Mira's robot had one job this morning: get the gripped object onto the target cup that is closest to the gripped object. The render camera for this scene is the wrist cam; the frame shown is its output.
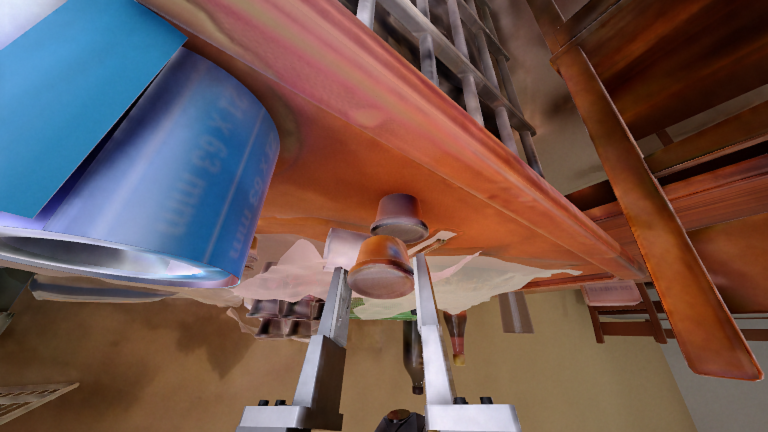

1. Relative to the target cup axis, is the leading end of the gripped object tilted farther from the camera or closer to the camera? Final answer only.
Farther
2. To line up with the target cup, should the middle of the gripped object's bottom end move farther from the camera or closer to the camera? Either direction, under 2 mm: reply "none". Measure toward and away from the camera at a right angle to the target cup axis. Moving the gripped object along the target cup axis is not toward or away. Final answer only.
Farther
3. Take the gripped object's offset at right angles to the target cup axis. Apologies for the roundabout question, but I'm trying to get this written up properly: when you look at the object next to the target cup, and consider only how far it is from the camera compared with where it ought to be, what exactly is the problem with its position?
It's too close to the camera
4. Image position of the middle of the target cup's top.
(399, 235)
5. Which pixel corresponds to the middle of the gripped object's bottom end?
(383, 248)
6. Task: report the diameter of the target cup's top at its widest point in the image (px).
59 px
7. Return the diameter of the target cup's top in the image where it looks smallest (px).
22 px
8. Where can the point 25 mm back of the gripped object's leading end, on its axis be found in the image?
(382, 283)
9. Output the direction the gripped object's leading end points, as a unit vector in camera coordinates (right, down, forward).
[0.03, -0.72, 0.69]
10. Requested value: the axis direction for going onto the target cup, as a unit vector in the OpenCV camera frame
[0.03, -0.89, 0.45]
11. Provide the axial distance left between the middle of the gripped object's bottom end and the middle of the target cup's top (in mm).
12 mm
